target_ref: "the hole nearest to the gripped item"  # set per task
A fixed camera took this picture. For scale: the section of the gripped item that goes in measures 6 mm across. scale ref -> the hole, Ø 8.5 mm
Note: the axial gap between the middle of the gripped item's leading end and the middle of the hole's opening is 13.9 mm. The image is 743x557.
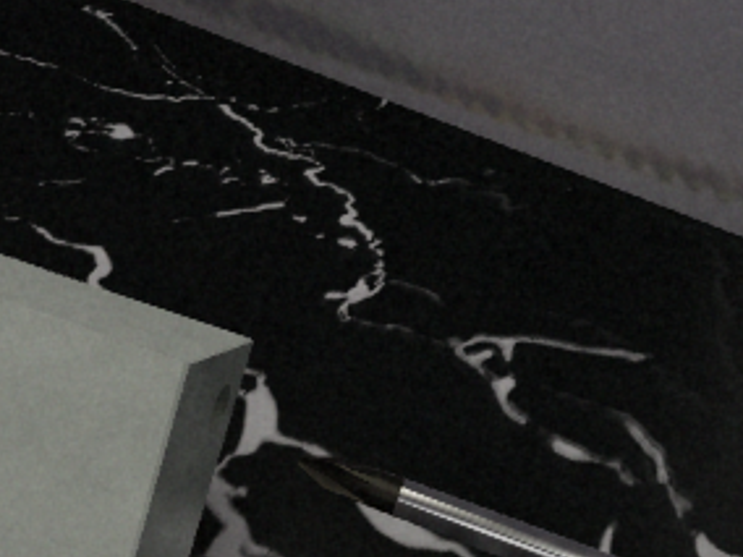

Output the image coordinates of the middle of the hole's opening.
(219,409)
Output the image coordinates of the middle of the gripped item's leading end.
(300,460)
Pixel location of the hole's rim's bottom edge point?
(210,434)
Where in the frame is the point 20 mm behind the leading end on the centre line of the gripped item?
(424,506)
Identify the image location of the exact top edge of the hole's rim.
(229,383)
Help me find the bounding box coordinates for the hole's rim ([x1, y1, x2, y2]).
[208, 383, 230, 434]
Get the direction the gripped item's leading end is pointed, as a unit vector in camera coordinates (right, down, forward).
[-0.91, -0.34, 0.25]
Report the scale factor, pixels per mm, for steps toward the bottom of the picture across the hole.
6.5
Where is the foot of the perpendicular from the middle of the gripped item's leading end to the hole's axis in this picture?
(303,439)
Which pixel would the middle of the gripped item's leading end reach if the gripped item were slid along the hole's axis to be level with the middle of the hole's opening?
(218,430)
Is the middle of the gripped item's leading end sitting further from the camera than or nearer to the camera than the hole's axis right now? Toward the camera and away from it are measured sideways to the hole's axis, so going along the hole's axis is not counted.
Further
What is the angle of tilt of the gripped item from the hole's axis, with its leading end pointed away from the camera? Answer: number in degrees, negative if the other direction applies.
+1
